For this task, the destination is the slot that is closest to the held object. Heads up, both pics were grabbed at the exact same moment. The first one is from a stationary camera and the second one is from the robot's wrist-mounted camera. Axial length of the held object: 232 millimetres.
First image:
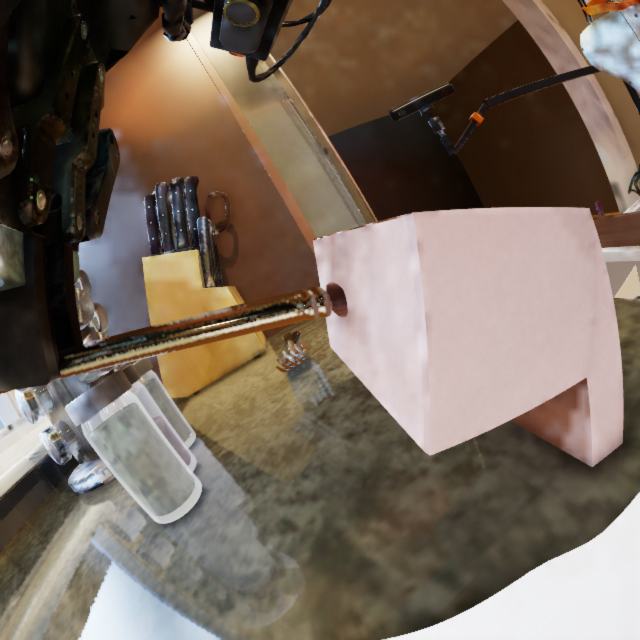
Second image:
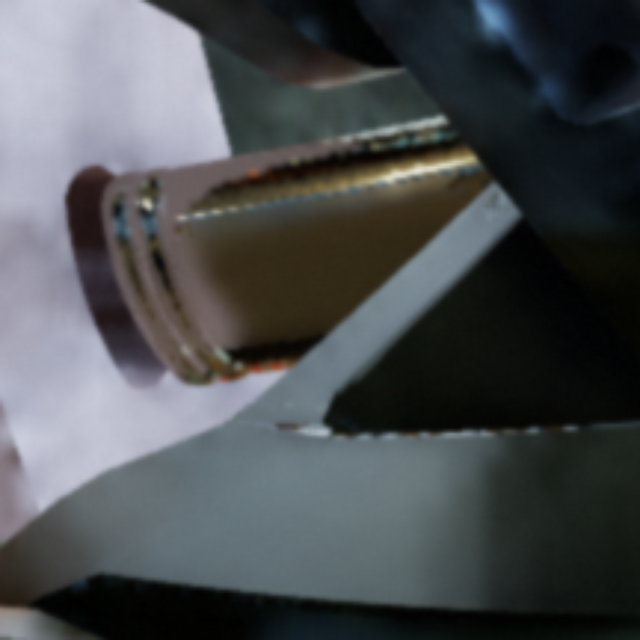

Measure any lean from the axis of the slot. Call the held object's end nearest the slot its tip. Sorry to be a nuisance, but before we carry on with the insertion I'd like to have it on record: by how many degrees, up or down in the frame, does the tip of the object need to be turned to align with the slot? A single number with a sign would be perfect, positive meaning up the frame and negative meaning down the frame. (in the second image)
+7°
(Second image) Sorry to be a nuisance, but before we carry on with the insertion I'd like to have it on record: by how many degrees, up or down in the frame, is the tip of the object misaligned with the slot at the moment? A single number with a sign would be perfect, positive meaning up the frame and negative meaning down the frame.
-7°
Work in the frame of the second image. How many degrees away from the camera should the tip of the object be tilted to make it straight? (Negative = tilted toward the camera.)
-3°
